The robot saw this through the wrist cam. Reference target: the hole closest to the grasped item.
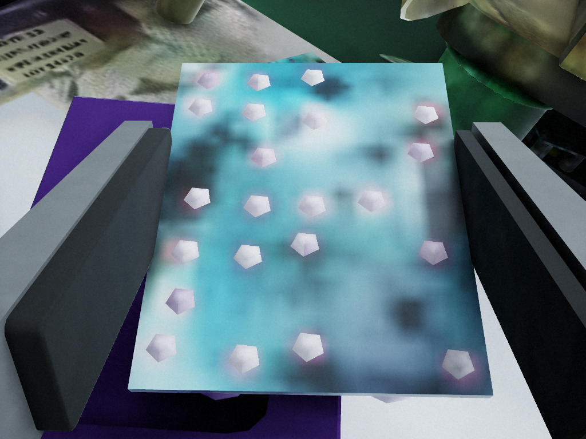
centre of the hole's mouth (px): [173, 278]
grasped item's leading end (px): [308, 254]
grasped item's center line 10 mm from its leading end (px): [308, 225]
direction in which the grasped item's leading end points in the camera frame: [0.02, 0.50, 0.87]
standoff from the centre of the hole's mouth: 0.0063 m
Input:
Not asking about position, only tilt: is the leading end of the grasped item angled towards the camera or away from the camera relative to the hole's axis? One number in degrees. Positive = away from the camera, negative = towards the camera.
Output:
2
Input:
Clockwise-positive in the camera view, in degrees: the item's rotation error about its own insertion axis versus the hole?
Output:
-2°
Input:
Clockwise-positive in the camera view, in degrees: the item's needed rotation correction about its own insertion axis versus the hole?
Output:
2°
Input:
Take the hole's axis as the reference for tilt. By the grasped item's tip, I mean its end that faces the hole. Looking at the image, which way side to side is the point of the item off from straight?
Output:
Right
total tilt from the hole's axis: 4°
